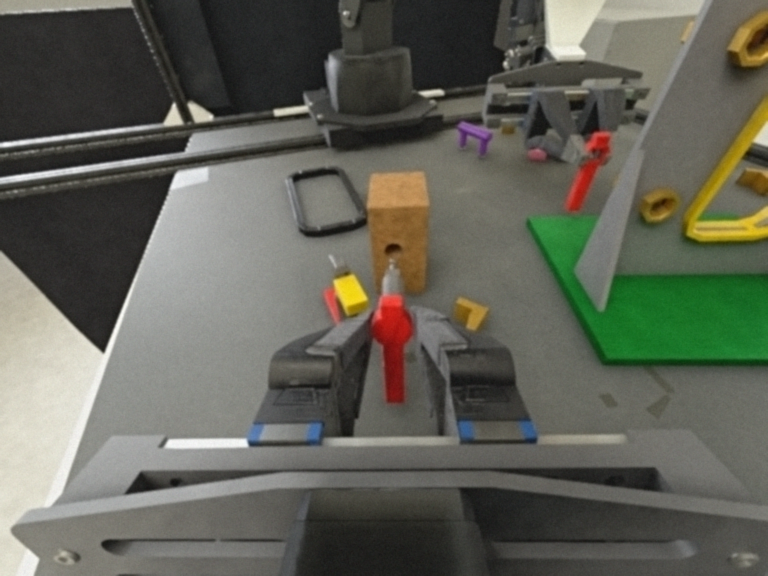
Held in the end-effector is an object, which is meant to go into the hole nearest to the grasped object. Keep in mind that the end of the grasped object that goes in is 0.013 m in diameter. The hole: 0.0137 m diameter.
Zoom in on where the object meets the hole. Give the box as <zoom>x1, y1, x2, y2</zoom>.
<zoom>310, 230, 430, 350</zoom>
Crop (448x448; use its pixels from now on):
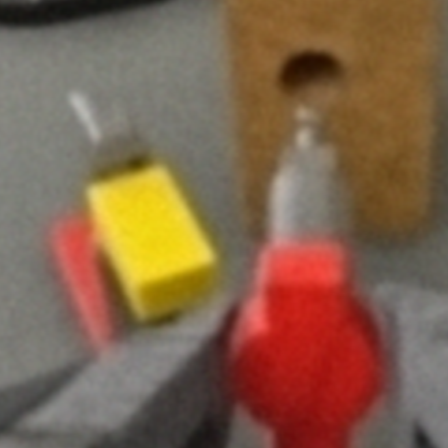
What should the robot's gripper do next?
Swing the object's tail end 12° away from the camera, pivoting on its leading end. Shift the object 2.0 mm away from the camera. Then push it straight in.
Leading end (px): [310, 126]
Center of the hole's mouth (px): [312, 79]
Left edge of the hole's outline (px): [277, 79]
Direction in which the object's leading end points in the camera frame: [0.03, -0.52, 0.85]
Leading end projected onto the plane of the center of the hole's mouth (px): [310, 70]
